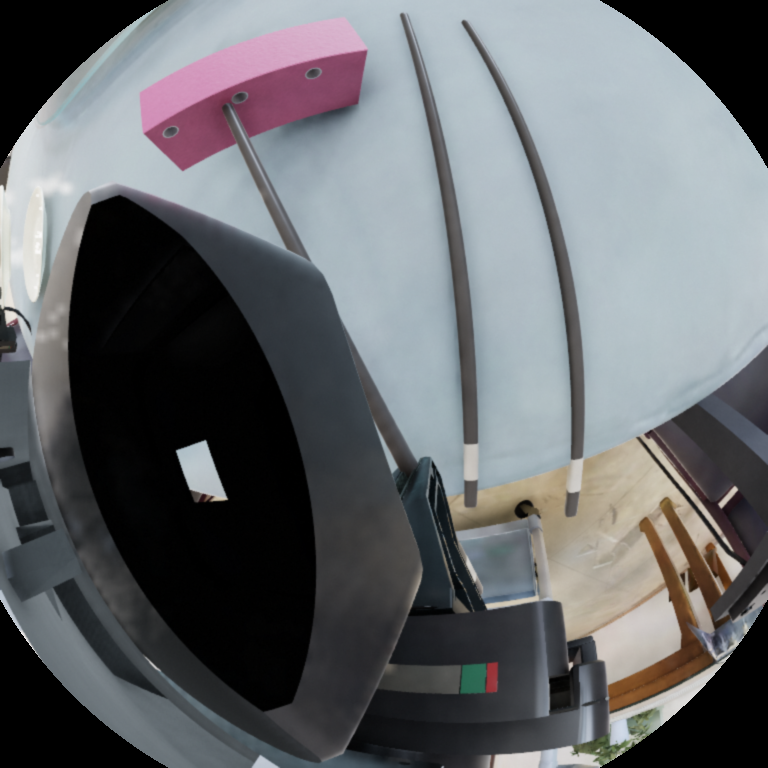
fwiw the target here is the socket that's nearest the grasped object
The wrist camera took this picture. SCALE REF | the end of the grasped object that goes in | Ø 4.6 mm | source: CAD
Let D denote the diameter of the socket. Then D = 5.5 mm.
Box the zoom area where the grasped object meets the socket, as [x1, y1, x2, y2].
[190, 80, 290, 180]
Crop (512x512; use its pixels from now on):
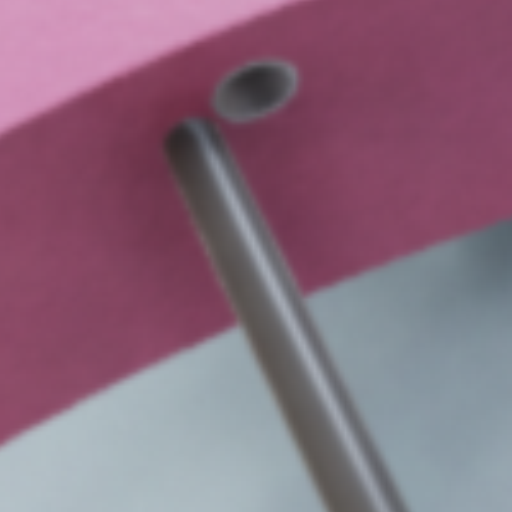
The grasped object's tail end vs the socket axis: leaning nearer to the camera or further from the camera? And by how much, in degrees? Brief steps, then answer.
If it were straight, the grasped object would be seen about 45° from end-on
It's seen about 48° from end-on
Its tail end leans 48 - 45 = 3° further from the camera, so its leading end points nearer to the camera
=> 3° further
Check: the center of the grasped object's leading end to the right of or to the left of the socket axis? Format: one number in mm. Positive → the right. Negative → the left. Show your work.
Leading end at x=186, y=131, socket at x=254, y=90
Gap along the axis ≈ 0.8 mm
Pushed straight in, it lands at x=184, y=124
Its miss has a component of 78.0 px to the left
Scale that way ≈ 13.96 px/mm
Offset = 78.0 / 13.96 = 5.6 mm
=> -5.6
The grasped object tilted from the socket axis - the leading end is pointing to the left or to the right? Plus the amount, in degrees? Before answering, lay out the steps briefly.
Leading end at x=186, y=131
30 mm back along its center line: x=315, y=402
If it were straight, that would be at x=273, y=405
The difference has a component of 39.7 px to the right
At about 15.21 px/mm, that's 39.7 / 15.21 = 2.6 mm
Its tail end leans asin(2.6 / 30) = 5° that way, so its leading end points to the left
=> 5° left
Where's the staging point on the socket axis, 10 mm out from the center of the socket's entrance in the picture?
x=282, y=171
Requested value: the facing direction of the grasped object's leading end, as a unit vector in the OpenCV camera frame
[-0.43, -0.85, -0.32]
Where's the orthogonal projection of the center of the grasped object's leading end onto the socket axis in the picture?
x=257, y=96
